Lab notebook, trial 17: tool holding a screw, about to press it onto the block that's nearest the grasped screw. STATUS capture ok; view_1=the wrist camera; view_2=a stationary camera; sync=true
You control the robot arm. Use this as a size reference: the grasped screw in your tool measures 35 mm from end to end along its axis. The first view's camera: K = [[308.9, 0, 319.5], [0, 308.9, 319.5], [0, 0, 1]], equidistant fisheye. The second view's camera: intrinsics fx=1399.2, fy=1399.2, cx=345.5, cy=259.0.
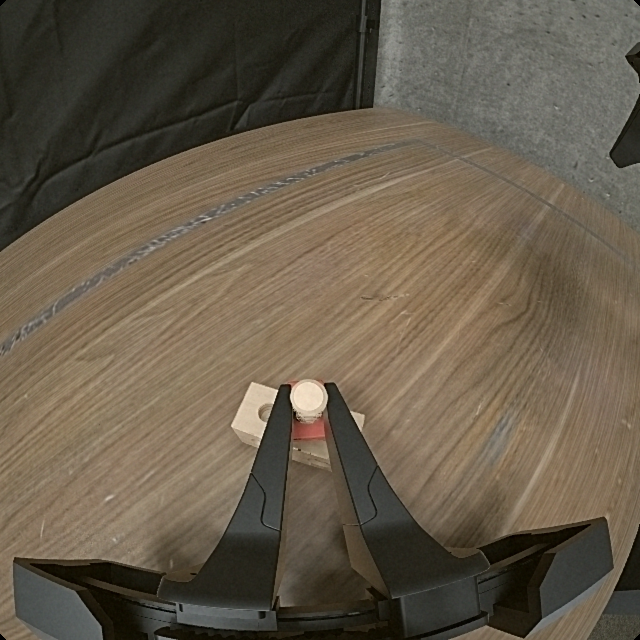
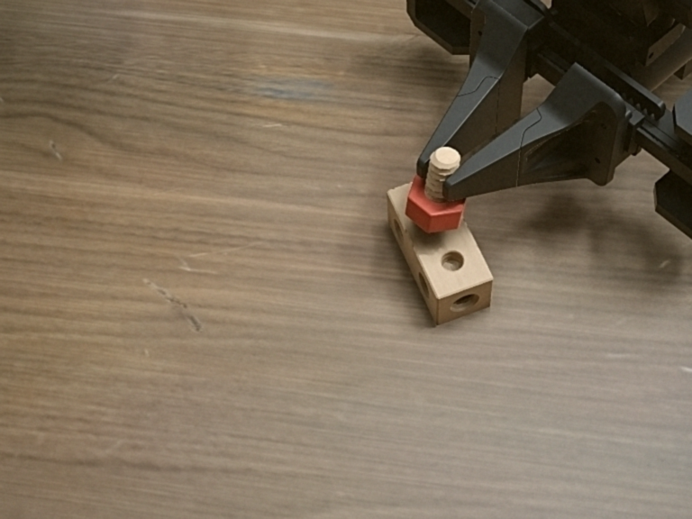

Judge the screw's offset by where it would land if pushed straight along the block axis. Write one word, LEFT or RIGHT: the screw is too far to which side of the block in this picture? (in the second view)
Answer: LEFT
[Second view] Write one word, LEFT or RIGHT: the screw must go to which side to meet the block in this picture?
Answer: RIGHT
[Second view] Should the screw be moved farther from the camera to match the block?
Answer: No
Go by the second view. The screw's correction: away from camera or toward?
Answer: Toward the camera.
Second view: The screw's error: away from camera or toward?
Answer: Away from the camera.
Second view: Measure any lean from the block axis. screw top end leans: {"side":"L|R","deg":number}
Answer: {"side":"R","deg":7}
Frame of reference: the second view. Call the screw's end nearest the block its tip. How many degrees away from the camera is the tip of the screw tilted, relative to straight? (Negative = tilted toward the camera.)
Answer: -10°
